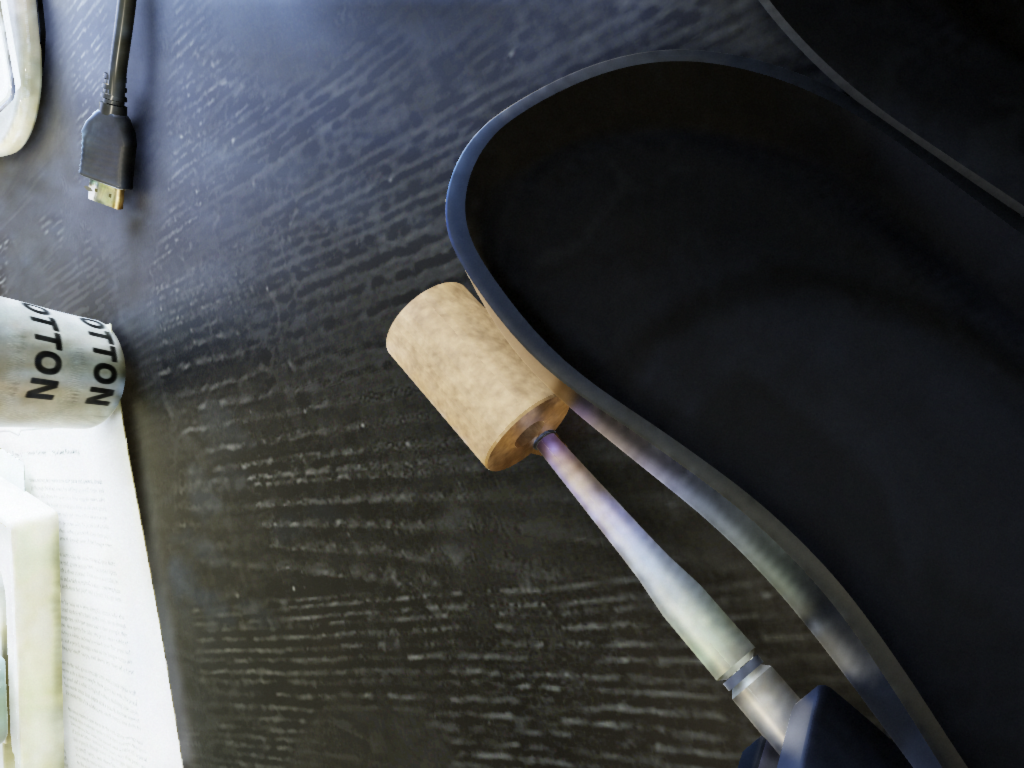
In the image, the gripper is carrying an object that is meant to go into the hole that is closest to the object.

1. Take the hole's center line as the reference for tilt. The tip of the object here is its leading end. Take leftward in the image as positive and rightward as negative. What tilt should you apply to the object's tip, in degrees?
2°

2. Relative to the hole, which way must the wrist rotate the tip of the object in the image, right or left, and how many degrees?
Left, 2 degrees

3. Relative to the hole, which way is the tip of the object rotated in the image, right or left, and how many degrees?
Right, 2 degrees

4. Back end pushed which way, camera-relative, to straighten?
Away from the camera.

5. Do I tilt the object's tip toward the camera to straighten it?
Yes.

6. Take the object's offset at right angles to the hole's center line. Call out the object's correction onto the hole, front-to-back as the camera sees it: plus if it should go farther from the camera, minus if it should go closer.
-7.7 mm

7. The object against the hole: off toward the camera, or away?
away

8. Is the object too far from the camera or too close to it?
Too far from the camera, by 7.7 mm.

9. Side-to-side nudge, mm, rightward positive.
-1.6 mm

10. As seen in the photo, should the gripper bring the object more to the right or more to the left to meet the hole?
It should bring it more to the left.
